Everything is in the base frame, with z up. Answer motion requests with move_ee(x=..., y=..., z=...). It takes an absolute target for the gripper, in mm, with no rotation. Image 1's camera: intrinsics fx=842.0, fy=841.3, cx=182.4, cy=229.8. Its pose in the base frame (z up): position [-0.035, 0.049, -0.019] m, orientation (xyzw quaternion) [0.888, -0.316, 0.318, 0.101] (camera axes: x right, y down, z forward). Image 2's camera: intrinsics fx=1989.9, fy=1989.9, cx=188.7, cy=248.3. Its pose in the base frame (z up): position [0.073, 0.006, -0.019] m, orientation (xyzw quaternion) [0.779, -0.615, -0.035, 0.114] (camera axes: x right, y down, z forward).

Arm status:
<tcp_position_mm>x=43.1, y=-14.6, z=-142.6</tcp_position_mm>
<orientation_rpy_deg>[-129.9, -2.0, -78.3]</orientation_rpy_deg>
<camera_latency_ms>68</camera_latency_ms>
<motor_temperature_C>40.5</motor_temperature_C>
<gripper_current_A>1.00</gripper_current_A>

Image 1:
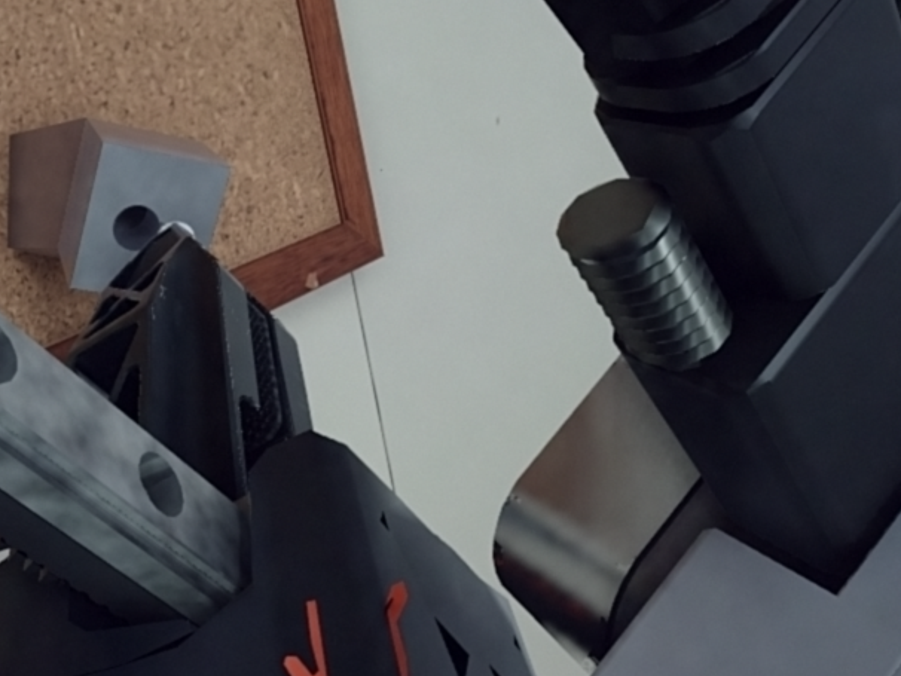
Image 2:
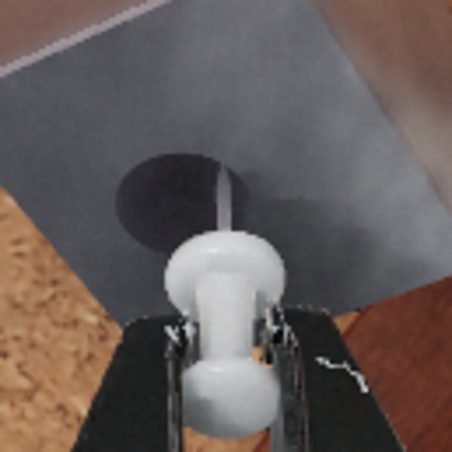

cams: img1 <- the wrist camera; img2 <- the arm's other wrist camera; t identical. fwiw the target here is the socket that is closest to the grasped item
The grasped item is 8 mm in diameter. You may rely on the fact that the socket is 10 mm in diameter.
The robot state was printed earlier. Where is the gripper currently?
x=43.1, y=-14.6, z=-142.6
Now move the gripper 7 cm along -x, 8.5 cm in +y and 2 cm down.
move_ee(x=-26.9, y=70.4, z=-162.6)
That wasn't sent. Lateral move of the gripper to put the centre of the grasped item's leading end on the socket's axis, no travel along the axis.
move_ee(x=38.9, y=-13.0, z=-145.1)
